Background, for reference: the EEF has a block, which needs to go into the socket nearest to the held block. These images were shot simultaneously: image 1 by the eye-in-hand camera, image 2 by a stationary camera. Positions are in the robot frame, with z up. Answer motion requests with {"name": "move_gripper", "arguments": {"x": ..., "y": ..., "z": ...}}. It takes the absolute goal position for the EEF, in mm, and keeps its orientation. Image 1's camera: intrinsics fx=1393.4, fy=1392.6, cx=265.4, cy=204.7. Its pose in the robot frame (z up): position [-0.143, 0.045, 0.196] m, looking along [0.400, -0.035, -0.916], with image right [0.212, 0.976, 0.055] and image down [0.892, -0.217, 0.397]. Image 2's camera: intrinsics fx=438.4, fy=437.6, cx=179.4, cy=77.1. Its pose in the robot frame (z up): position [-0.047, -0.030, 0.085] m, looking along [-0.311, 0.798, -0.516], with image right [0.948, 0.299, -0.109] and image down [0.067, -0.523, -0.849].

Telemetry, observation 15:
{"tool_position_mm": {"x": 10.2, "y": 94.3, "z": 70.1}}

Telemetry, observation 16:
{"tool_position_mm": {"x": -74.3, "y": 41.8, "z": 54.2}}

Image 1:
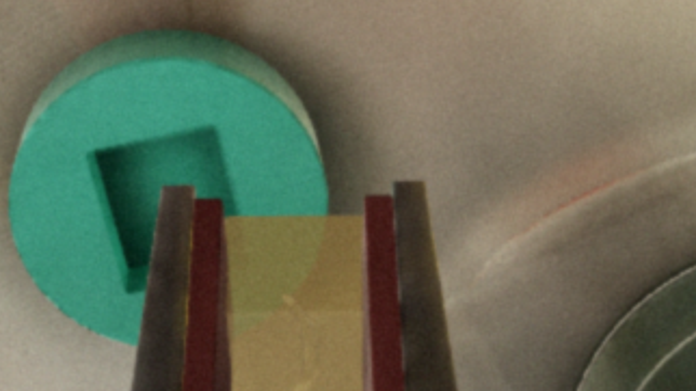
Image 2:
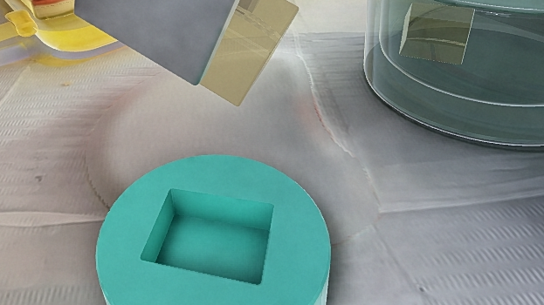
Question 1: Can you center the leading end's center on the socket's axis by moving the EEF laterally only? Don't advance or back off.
{"name": "move_gripper", "arguments": {"x": -72.3, "y": 25.4, "z": 54.2}}
